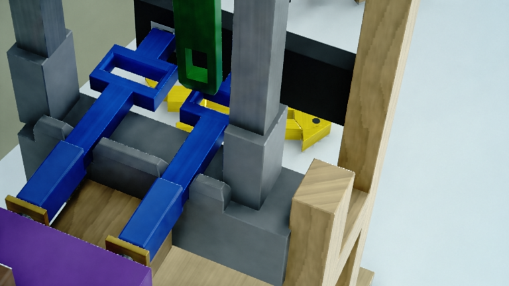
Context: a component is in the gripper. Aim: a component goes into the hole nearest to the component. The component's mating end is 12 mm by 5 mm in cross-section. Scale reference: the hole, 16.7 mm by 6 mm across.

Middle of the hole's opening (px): (224, 102)
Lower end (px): (200, 89)
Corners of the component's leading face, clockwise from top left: (186, 81), (218, 90), (215, 97), (182, 89)
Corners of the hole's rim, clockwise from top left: (202, 85), (257, 104), (247, 120), (192, 101)
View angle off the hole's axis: 44°
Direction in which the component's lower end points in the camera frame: [-0.02, 0.59, 0.81]
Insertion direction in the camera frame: [-0.05, 0.66, 0.75]
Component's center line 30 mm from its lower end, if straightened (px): (201, 12)
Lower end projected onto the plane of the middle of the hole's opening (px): (200, 93)

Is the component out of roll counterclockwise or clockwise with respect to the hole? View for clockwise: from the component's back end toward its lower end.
Counterclockwise

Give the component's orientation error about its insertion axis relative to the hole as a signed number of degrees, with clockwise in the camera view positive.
-6°

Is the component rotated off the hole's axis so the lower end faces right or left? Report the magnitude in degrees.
Right, 2°

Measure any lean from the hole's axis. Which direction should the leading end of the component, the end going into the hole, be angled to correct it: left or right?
left

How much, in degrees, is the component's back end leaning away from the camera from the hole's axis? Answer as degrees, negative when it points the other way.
-5

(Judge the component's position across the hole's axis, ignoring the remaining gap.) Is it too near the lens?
No

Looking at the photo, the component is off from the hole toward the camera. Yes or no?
No
